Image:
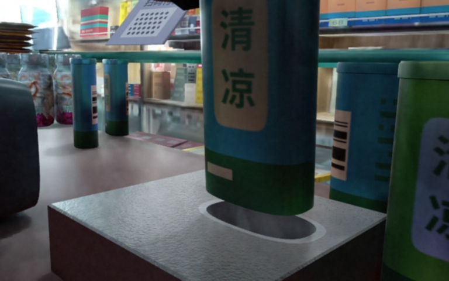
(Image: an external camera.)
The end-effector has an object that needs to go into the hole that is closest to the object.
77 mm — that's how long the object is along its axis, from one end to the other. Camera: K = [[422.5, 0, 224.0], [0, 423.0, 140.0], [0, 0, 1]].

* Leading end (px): [256, 195]
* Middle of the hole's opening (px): [258, 217]
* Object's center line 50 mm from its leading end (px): [256, 37]
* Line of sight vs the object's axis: 69 deg
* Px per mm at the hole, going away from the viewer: 1.1
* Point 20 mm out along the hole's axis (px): [260, 158]
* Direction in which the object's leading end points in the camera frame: [0.02, 0.97, 0.24]
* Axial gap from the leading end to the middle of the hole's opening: 8.3 mm
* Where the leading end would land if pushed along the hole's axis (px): [255, 219]
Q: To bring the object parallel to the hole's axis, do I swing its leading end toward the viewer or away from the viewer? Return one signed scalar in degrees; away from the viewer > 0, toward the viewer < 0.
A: -4
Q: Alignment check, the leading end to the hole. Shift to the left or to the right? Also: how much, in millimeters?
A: Right, 0.8 mm
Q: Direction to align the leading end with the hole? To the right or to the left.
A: Right
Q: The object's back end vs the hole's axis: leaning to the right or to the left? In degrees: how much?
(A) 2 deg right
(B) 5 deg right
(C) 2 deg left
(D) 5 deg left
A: C
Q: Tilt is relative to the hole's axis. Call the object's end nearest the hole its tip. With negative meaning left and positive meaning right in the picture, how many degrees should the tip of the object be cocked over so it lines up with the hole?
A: -2°
